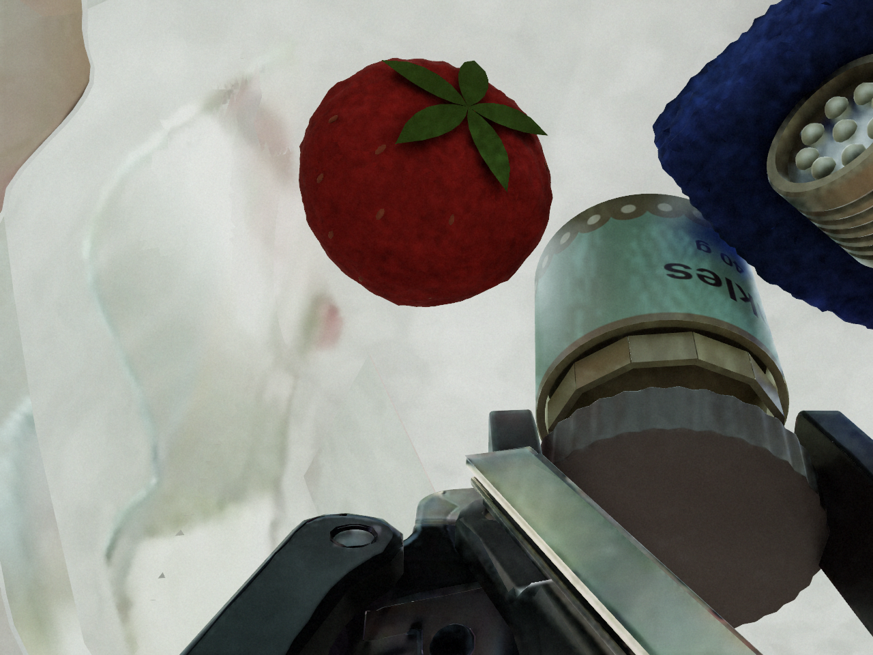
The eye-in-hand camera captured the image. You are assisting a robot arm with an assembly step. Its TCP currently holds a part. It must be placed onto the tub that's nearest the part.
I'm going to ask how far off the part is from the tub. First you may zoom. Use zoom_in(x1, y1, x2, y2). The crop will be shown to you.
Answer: zoom_in(343, 80, 873, 610)
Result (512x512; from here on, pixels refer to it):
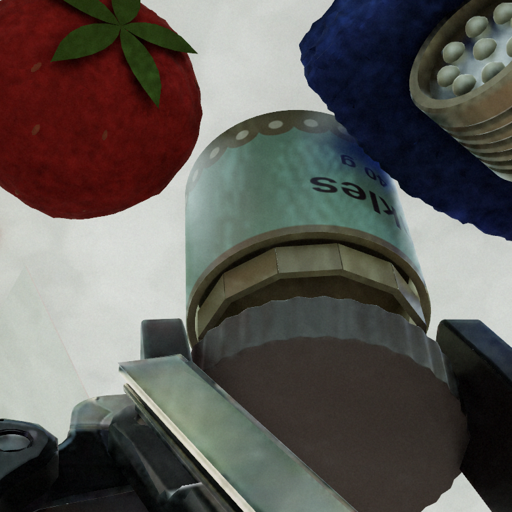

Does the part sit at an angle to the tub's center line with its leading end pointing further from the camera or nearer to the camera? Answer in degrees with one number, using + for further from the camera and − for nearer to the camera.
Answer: +5

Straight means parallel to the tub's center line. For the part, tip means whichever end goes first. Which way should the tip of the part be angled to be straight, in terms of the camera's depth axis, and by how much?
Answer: Toward the camera, 5°

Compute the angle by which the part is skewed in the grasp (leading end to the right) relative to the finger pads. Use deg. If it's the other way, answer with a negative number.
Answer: +9

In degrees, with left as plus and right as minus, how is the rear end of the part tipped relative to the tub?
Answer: +3°

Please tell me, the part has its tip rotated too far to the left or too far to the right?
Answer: Too far to the right.

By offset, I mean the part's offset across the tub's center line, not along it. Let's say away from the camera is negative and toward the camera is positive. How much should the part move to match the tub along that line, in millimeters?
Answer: -2.0 mm

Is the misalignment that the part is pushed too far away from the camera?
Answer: No
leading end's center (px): [313, 403]
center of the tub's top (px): [310, 353]
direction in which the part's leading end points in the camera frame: [0.15, -0.58, 0.80]
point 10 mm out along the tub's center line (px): [316, 394]
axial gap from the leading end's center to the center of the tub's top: 13.6 mm
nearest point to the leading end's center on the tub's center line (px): [318, 409]
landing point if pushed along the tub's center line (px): [305, 347]
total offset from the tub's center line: 2.1 mm
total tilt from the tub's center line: 6°
